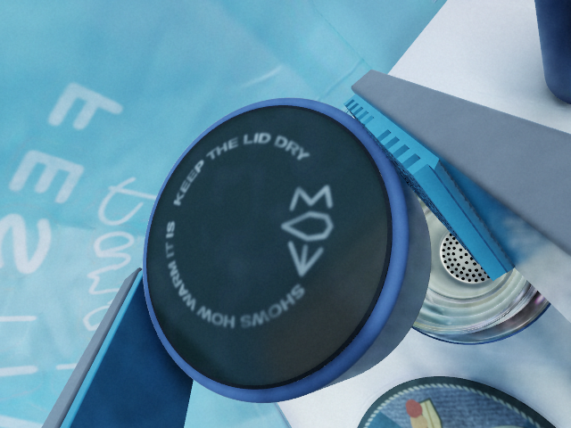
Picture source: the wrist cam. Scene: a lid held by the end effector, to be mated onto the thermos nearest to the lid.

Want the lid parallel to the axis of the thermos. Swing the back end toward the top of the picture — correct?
No
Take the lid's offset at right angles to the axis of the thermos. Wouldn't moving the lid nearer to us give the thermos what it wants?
Yes
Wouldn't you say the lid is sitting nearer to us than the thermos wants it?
No
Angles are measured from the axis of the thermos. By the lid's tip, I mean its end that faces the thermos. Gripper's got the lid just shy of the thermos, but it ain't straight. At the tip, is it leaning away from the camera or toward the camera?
Away
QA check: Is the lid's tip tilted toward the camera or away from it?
The tip is tilted 6° away from the camera.
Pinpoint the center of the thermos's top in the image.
(437, 243)
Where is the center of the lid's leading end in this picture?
(306, 255)
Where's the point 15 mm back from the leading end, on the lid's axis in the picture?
(278, 246)
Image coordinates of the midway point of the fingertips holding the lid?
(266, 218)
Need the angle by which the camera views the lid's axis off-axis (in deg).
27°
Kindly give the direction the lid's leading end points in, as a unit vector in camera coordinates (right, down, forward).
[0.47, 0.23, 0.85]
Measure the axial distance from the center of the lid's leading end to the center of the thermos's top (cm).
3.39 cm
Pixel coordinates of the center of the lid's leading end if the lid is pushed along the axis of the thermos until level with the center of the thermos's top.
(360, 260)
